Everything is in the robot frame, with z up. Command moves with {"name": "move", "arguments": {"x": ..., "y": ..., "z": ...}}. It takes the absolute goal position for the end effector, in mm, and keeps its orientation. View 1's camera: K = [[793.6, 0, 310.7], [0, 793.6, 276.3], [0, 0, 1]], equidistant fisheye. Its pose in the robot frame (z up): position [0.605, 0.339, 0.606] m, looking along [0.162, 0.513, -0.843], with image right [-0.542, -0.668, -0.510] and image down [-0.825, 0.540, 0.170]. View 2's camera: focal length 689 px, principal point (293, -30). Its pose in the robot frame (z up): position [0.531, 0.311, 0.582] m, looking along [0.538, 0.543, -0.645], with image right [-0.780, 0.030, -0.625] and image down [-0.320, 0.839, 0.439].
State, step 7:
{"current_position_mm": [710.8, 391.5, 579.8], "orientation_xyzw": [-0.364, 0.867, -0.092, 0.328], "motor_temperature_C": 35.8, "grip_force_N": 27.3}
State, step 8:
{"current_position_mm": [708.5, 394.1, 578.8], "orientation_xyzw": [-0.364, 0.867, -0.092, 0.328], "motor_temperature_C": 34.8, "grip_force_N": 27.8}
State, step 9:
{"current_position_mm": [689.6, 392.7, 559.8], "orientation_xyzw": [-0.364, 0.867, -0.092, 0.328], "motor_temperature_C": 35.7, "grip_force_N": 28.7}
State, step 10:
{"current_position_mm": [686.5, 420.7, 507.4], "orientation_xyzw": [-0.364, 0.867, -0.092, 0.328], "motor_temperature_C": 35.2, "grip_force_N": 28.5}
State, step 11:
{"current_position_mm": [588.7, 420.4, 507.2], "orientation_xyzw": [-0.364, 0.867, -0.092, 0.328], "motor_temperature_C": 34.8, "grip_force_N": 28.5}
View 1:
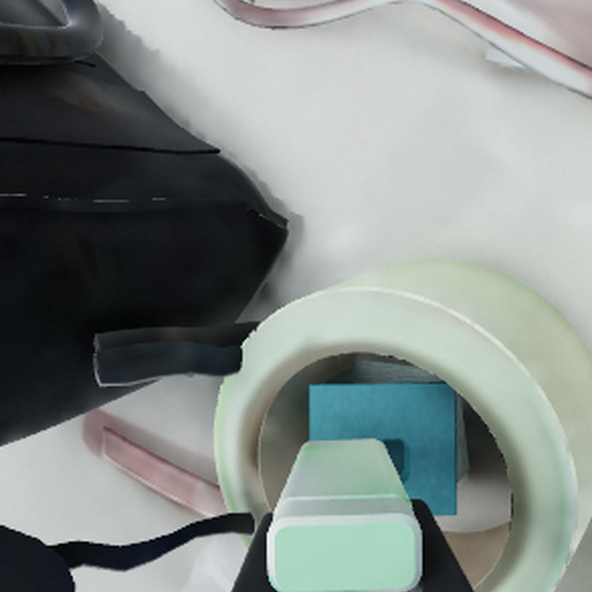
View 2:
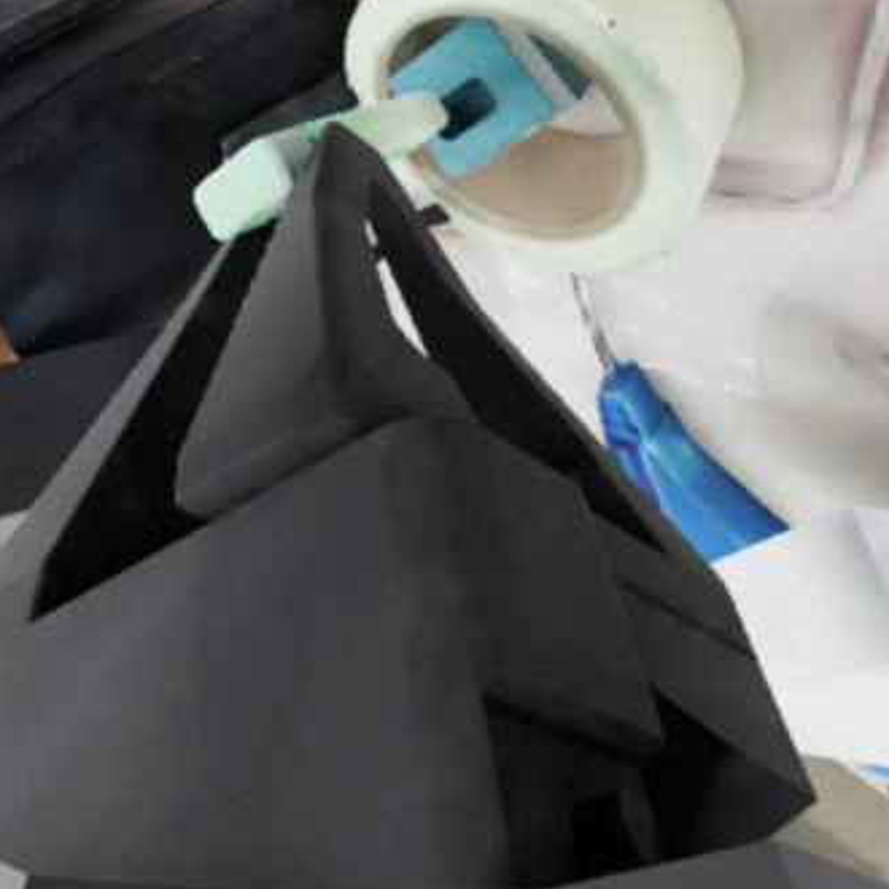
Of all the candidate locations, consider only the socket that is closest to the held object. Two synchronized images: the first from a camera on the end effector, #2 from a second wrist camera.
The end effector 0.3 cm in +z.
{"name": "move", "arguments": {"x": 588.7, "y": 420.4, "z": 510.2}}
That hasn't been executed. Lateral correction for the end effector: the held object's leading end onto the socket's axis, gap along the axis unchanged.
{"name": "move", "arguments": {"x": 583.8, "y": 416.2, "z": 504.4}}
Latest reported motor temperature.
34.8 C
